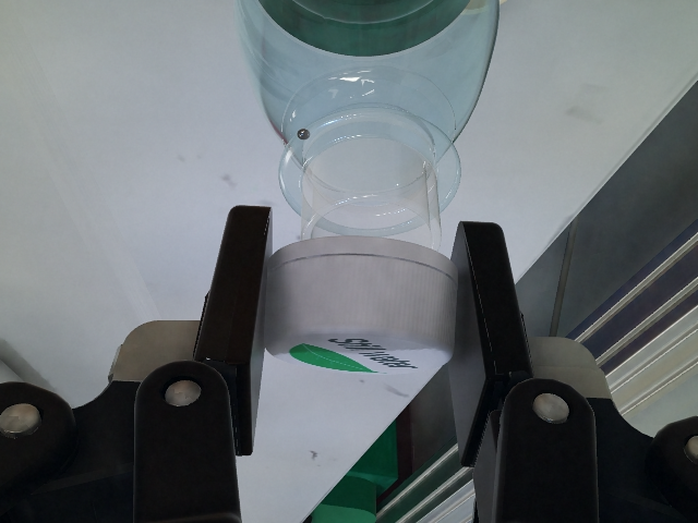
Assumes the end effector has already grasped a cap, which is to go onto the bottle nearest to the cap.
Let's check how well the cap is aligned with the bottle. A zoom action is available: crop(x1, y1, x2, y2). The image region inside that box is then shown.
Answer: crop(250, 110, 560, 420)
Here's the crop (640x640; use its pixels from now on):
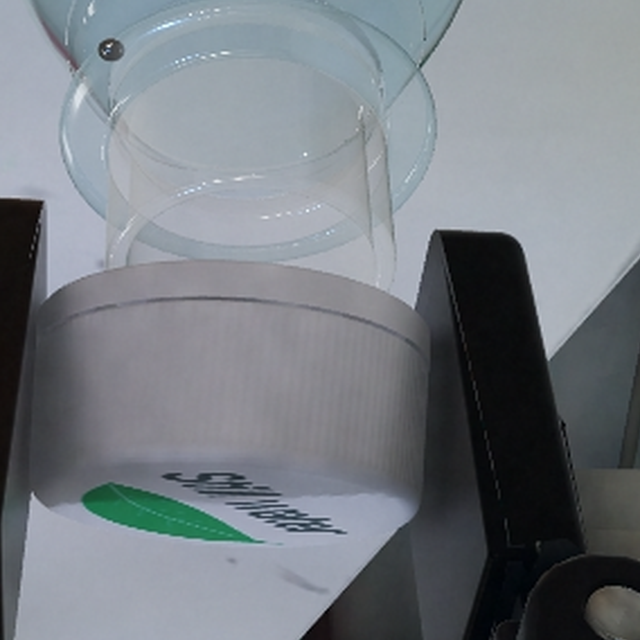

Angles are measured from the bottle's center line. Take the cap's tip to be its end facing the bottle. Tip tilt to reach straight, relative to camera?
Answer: 17.7° away from the camera.

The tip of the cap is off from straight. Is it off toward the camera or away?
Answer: toward

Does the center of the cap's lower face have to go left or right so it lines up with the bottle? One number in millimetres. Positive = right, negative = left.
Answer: 1.6

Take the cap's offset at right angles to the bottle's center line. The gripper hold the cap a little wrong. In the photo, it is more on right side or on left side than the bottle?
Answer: Left side

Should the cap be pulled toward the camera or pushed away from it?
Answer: pushed

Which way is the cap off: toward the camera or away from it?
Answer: Toward the camera, 1.0 mm.

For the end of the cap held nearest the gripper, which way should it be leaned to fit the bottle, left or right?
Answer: right

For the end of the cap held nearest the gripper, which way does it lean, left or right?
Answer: left
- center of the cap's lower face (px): (232, 330)
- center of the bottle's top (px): (250, 276)
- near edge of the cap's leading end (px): (226, 258)
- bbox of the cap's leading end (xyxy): [39, 258, 429, 387]
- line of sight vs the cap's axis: 71.1°
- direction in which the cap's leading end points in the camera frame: [0.05, -0.94, 0.33]
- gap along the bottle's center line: 6.5 mm
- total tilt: 18.0°
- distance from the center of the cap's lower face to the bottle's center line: 1.8 mm
